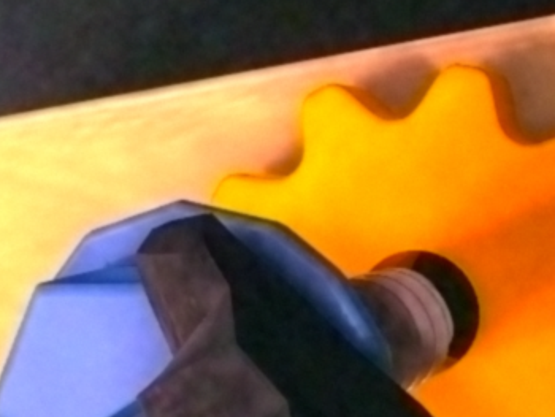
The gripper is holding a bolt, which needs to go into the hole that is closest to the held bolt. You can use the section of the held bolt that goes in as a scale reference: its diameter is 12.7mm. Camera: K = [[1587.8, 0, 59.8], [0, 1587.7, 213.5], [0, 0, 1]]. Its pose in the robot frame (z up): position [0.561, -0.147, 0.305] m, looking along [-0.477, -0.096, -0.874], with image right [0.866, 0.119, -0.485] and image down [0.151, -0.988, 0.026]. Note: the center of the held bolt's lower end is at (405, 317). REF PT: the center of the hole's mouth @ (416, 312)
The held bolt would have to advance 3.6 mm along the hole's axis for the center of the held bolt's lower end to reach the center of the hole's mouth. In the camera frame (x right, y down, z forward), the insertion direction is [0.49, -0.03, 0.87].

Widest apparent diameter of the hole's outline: 127 px
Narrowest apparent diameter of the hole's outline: 120 px
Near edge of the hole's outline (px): (476, 295)
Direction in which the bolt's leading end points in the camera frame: [0.54, -0.09, 0.84]
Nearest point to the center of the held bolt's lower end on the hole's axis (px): (406, 315)
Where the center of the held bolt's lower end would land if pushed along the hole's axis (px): (414, 314)
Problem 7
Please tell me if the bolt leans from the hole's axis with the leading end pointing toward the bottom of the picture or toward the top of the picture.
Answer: Up
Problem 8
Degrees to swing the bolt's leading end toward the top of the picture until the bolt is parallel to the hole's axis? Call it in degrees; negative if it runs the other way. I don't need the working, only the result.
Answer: -3
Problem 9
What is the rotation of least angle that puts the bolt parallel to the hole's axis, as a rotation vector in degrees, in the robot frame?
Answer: [-4, 3, 0]
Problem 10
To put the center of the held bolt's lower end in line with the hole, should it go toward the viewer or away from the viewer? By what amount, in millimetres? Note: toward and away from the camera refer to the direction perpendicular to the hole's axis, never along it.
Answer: 0.2 mm toward
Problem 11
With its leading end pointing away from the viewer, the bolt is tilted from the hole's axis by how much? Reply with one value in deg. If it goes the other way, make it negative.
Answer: -5
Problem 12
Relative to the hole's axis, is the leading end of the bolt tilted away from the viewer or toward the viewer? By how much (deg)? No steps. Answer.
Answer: 5 degrees toward
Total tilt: 5 degrees
